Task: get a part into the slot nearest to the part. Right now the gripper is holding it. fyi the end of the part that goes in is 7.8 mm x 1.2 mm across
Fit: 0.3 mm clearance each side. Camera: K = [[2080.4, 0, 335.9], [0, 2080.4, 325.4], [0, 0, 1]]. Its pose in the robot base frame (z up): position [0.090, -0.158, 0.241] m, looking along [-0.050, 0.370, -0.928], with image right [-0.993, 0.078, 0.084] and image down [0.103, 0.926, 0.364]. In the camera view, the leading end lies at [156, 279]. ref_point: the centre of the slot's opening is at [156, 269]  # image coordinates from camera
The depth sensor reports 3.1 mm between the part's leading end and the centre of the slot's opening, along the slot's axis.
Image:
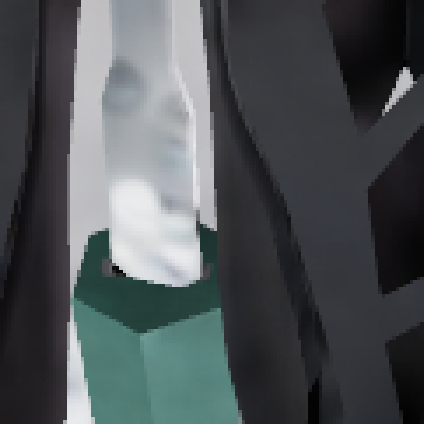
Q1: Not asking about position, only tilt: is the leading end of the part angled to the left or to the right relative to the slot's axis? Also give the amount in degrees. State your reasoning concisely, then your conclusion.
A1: Leading end at [156, 279]
20 mm back along its center line: [146, 99]
If it were straight, that would be at [131, 103]
The difference has a component of 15.1 px to the right
At about 12.65 px/mm, that's 15.1 / 12.65 = 1.2 mm
Its rear end leans asin(1.2 / 20) = 3° that way, so its leading end points to the left
=> left, 3°
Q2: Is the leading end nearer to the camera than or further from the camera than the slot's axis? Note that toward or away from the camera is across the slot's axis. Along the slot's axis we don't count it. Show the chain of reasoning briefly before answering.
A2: Leading end at [156, 279], slot at [156, 269]
Gap along the axis ≈ 3.1 mm
Pushed straight in, it lands at [159, 304]
Its miss has a component of 35.4 px nearer to the camera
Scale that way ≈ 8.08 px/mm
Offset = 35.4 / 8.08 = 4.4 mm
=> nearer
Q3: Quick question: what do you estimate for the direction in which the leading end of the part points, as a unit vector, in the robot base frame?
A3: [0.06, 0.91, -0.41]
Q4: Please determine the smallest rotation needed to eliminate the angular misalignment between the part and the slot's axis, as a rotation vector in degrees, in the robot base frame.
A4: [-1, 1, 3]
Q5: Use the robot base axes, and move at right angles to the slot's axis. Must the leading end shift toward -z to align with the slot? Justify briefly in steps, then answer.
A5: Move to the right ≈ 0.1 mm, along [-1.00, -0.02, -0.04]
Move further from the camera ≈ 4.4 mm, along [0.05, -0.42, -0.90]
z: 0.1 × -0.04 + 4.4 × -0.9 = -4.0 mm
=> yes
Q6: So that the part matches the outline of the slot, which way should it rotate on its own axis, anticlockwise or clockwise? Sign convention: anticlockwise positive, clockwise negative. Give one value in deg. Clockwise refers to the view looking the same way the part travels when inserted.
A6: 10
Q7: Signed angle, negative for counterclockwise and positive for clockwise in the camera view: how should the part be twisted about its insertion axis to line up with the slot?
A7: -10°
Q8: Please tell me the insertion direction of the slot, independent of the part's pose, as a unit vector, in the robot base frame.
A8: [0.00, 0.91, -0.42]
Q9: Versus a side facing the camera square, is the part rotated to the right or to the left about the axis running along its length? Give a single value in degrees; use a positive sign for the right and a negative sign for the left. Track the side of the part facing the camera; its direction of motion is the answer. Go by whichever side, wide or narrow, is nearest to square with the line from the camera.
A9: -22
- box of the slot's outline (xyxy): [109, 259, 204, 279]
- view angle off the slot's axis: 45°
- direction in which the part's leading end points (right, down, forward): [-0.02, 0.70, 0.71]
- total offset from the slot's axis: 4.4 mm
